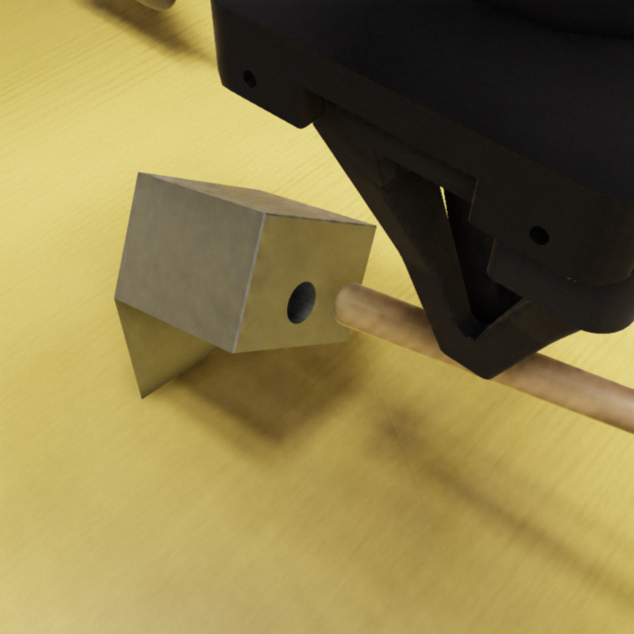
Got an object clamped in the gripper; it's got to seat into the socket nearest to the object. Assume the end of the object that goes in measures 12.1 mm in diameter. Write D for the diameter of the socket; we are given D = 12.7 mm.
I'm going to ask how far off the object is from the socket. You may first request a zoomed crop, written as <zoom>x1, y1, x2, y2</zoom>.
<zoom>260, 230, 440, 410</zoom>
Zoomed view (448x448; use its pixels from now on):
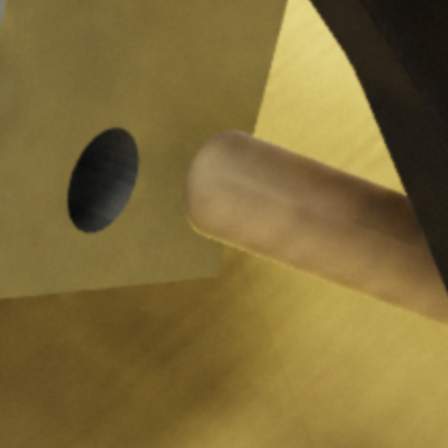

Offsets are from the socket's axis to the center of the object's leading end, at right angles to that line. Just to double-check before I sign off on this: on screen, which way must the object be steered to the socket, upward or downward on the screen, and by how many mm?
Downward, 5 mm

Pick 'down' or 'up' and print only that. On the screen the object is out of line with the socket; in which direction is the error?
up

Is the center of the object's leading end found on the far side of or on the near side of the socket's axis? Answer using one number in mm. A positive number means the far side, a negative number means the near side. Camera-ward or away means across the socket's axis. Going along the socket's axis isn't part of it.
-2

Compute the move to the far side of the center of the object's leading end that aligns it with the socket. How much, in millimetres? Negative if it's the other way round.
2

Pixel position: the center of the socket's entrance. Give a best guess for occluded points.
[103, 180]

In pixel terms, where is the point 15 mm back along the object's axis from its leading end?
[318, 220]

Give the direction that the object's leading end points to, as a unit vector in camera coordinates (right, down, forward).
[-0.77, -0.32, 0.56]

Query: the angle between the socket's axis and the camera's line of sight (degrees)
55

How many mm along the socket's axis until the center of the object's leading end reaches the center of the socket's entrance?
14 mm

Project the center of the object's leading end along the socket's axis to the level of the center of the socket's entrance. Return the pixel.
[110, 140]

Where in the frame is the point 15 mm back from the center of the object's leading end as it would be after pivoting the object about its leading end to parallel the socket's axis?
[319, 220]
